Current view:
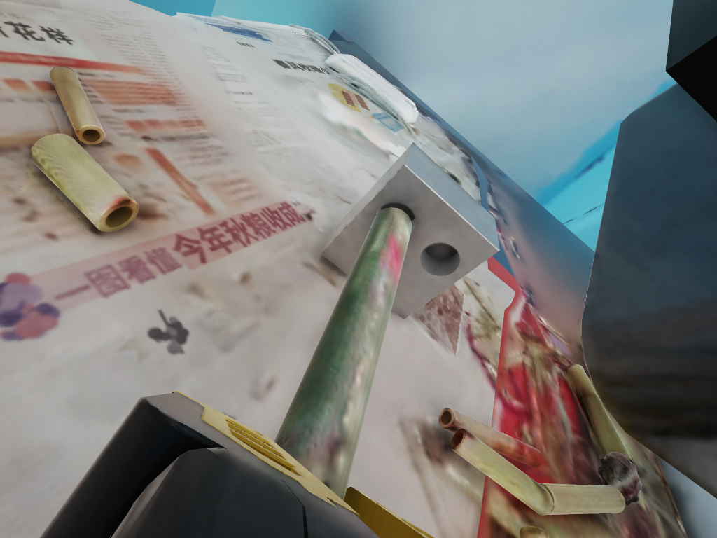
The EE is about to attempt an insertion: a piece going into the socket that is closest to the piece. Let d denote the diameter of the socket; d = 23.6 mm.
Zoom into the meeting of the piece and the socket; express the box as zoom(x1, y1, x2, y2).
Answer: zoom(330, 150, 480, 300)
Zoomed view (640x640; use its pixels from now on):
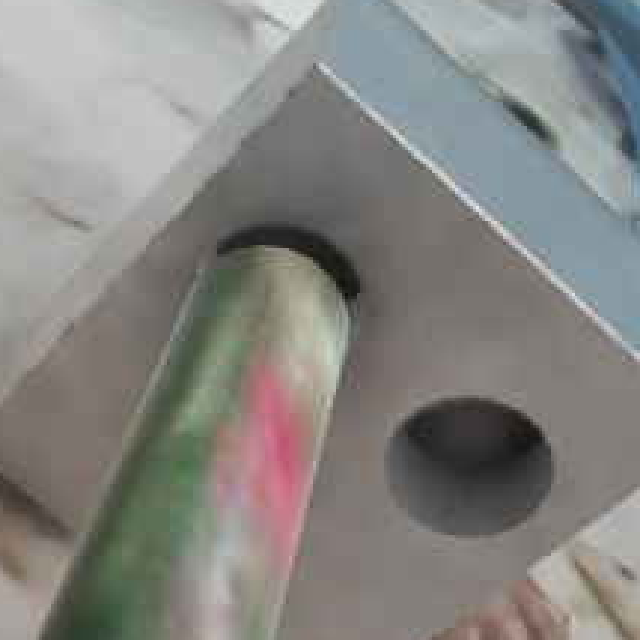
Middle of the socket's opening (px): (277, 303)
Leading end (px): (267, 321)
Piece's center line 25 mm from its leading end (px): (234, 415)
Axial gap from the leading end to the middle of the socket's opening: 9.1 mm
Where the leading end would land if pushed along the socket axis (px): (277, 290)
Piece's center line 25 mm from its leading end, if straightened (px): (234, 418)

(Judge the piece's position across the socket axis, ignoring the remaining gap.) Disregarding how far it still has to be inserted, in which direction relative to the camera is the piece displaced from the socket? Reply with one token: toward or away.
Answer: toward

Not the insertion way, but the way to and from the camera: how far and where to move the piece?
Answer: 2.0 mm farther from the camera

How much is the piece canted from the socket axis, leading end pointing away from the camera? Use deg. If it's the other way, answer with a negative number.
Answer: 1
